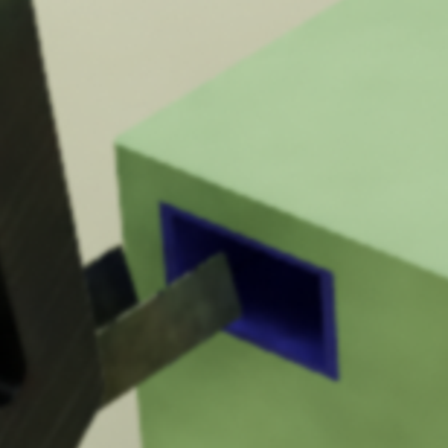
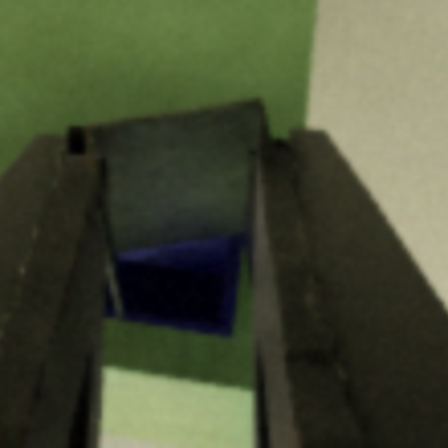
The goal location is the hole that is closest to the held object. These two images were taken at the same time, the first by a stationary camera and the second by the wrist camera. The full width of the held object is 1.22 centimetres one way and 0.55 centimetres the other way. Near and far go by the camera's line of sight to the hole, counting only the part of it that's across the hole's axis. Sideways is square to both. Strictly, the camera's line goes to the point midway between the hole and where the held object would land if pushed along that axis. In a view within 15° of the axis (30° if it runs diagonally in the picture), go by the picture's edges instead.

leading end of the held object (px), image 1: (179, 279)
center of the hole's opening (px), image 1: (248, 290)
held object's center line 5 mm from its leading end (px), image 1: (136, 307)
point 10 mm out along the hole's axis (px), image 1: (162, 347)
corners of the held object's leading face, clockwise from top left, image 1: (117, 244), (224, 252), (243, 316), (136, 306)
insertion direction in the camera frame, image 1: [0.71, -0.42, 0.57]
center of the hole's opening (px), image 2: (139, 259)
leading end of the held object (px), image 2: (183, 271)
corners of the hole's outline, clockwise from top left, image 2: (64, 196), (230, 221), (218, 325), (44, 298)
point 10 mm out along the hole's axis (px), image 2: (135, 229)
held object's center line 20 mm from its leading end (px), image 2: (181, 208)
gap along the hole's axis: 0.3 cm
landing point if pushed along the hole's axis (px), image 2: (183, 280)
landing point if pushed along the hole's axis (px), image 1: (207, 261)
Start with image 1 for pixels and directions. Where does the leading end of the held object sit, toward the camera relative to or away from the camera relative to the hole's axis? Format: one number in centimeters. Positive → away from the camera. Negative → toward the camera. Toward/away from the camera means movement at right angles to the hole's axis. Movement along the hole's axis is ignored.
0.2
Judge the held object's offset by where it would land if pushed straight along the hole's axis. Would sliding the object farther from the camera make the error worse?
Yes
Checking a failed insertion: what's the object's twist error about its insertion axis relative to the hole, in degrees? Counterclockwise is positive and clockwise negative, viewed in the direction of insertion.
17°
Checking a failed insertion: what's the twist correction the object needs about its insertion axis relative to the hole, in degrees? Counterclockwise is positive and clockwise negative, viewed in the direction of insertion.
-17°
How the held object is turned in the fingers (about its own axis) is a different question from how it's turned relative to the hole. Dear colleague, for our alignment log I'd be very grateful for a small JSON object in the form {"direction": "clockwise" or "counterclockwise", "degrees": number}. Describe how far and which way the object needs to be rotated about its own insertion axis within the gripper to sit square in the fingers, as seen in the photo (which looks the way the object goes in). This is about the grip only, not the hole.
{"direction": "clockwise", "degrees": 10}
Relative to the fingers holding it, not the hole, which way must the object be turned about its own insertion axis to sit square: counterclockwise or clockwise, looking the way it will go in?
Clockwise
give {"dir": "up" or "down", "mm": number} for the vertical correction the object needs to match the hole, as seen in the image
{"dir": "down", "mm": 4}
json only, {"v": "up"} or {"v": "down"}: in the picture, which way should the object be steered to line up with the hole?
{"v": "down"}
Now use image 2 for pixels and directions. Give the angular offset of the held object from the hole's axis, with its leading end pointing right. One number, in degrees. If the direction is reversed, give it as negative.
0
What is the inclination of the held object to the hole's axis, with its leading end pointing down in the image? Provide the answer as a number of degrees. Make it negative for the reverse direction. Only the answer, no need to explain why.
0
